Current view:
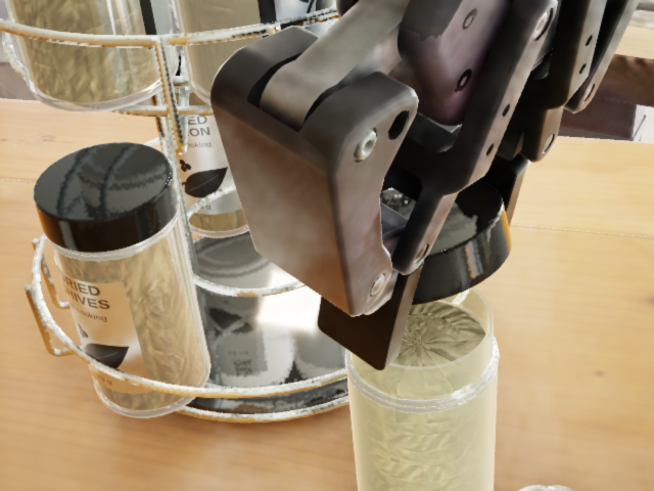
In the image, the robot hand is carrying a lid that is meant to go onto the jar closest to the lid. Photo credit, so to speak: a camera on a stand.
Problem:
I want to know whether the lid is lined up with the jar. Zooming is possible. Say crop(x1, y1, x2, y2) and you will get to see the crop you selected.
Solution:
crop(270, 150, 540, 420)
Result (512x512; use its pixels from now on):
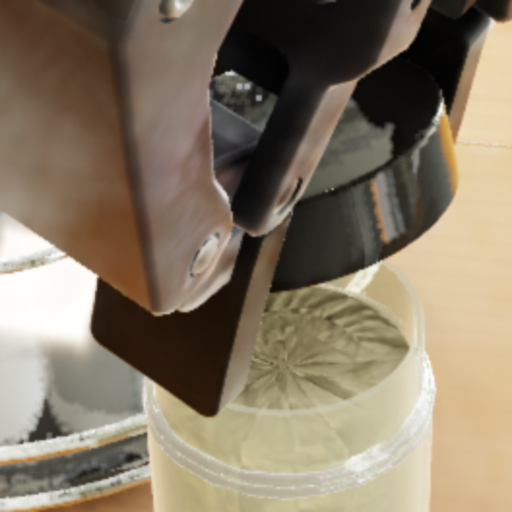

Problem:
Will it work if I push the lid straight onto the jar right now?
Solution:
Not yet. Swing the lid's rear end 12° to the right and 9° toward the viewer, pivoting on its leading end. Move the lid 2.1 mm to the left. Then push it straight on.
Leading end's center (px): (296, 203)
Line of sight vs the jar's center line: 48°
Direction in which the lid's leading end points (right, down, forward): [0.27, 0.85, 0.45]
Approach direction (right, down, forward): [0.08, 0.79, 0.60]
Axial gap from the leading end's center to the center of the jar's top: 21.9 mm
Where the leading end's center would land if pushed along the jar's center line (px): (299, 322)
